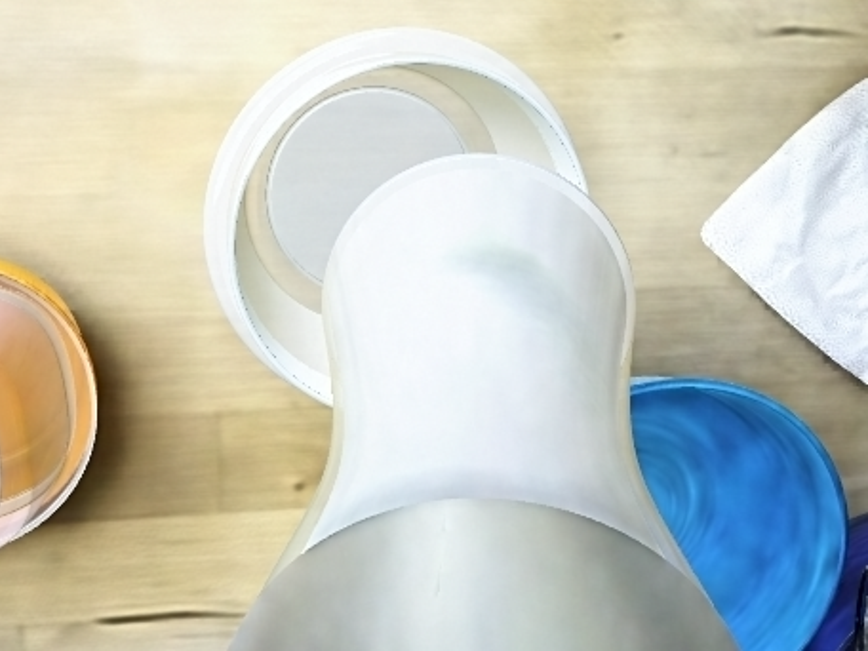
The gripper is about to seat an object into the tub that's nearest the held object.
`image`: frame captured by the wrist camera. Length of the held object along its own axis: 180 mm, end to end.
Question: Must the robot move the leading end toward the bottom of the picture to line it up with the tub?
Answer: No
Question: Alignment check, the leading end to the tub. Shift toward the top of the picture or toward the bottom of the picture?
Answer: Up
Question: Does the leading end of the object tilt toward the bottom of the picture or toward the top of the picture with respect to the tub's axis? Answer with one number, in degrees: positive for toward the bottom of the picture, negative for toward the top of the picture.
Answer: -1
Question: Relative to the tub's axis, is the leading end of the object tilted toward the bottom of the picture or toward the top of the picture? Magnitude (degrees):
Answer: 1° up
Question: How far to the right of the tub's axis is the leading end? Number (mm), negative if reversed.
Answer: +5.5
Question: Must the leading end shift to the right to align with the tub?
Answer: No
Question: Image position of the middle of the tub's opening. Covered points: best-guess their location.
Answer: [416, 247]
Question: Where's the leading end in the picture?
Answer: [476, 306]
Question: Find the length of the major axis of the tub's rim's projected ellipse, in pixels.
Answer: 359
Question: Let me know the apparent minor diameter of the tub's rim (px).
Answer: 341
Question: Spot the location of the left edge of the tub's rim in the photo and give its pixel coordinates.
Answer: [233, 254]
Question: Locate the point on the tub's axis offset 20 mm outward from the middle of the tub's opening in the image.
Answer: [434, 269]
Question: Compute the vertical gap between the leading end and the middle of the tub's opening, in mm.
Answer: 35.3
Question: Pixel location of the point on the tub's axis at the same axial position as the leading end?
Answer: [450, 289]
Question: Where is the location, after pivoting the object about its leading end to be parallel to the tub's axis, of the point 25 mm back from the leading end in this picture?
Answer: [511, 346]
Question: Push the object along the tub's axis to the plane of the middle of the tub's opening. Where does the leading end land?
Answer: [439, 262]
